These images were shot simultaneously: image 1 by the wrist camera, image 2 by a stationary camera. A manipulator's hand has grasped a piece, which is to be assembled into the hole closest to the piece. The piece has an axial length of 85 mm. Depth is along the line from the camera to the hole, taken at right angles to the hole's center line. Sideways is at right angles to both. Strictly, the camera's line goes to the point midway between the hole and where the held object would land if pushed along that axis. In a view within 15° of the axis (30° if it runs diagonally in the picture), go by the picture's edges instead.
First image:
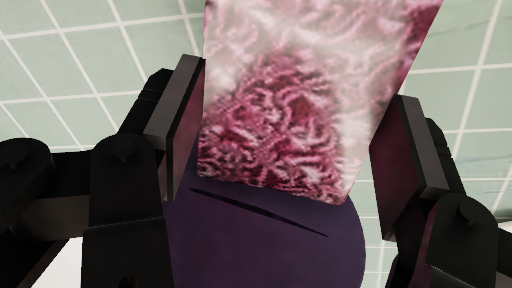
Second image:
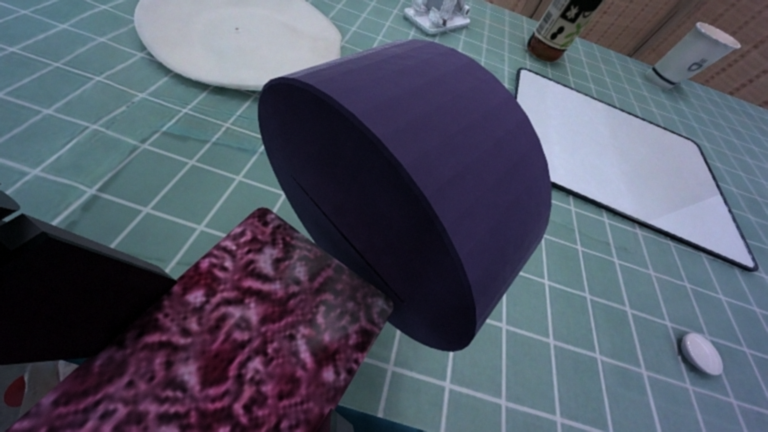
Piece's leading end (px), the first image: (269, 190)
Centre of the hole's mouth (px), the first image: (260, 211)
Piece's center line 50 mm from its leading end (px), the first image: (298, 82)
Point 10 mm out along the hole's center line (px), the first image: (270, 197)
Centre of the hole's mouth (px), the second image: (343, 236)
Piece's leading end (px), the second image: (327, 252)
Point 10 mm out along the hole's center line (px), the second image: (317, 255)
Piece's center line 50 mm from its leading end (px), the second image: (190, 415)
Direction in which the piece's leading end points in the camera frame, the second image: [0.54, -0.70, 0.47]
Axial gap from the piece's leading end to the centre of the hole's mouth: 0.58 cm
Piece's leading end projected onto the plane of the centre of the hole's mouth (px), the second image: (341, 242)
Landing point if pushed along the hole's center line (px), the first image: (264, 198)
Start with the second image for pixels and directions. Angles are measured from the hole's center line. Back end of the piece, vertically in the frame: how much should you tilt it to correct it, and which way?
13°, up
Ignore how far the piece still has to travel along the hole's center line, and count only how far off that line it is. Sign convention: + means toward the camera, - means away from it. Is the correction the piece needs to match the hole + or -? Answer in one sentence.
The correction is +.
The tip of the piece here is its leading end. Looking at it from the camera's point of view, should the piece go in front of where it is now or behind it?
front
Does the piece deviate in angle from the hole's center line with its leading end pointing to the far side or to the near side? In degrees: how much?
Far side, 2°
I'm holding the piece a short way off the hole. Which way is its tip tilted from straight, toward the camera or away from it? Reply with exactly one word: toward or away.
away
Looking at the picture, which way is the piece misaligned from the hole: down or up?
Down
